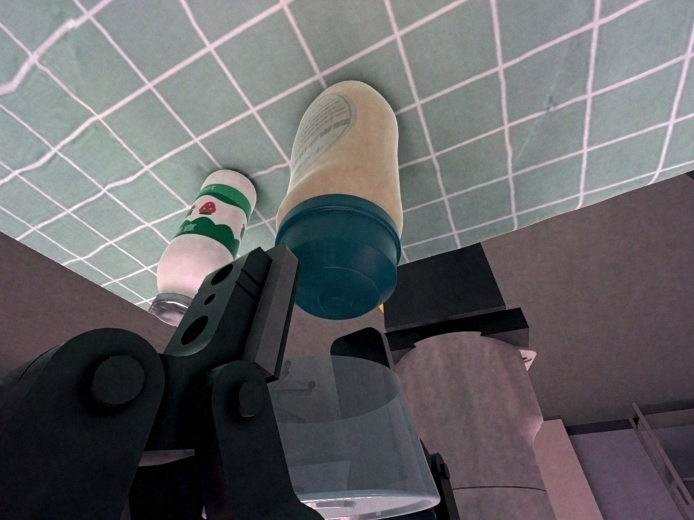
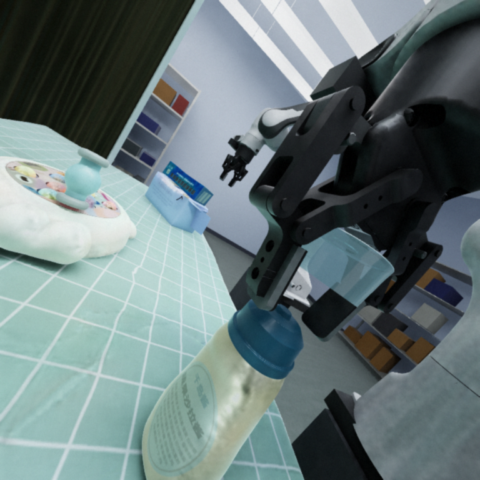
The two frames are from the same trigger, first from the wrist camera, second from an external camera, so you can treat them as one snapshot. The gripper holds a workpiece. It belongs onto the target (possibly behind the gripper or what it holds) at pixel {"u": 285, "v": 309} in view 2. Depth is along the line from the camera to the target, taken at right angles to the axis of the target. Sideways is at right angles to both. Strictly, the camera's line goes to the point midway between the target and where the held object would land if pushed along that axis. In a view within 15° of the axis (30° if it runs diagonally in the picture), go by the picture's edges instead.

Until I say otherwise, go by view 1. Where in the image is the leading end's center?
(315, 395)
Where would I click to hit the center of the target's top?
(335, 307)
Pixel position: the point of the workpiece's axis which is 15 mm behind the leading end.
(316, 457)
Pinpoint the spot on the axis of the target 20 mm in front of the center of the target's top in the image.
(333, 364)
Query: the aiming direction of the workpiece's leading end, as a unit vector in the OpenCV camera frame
[-0.08, -0.72, 0.69]
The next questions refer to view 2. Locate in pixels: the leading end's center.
(318, 279)
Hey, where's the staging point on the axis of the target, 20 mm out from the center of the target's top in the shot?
(305, 285)
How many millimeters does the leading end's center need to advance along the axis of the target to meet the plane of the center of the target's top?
27.9 mm
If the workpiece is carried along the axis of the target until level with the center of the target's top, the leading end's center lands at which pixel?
(289, 315)
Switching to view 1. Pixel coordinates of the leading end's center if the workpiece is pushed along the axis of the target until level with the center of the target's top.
(322, 311)
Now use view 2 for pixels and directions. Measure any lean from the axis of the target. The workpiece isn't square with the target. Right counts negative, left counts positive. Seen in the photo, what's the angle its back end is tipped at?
2°
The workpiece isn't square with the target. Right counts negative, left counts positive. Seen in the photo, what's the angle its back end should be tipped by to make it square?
-2°
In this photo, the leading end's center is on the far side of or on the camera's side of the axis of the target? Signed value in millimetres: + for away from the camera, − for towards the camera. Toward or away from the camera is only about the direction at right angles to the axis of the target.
-3.5
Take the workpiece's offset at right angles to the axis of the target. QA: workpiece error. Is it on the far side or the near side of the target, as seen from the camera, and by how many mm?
Near side, 3.5 mm
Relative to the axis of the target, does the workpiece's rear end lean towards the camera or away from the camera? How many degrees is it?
5° away
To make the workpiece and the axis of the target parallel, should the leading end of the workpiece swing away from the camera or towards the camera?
away
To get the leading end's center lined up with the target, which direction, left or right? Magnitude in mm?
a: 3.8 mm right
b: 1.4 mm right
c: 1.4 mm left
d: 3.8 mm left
d
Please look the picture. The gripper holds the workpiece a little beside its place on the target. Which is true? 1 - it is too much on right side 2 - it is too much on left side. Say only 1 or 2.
1
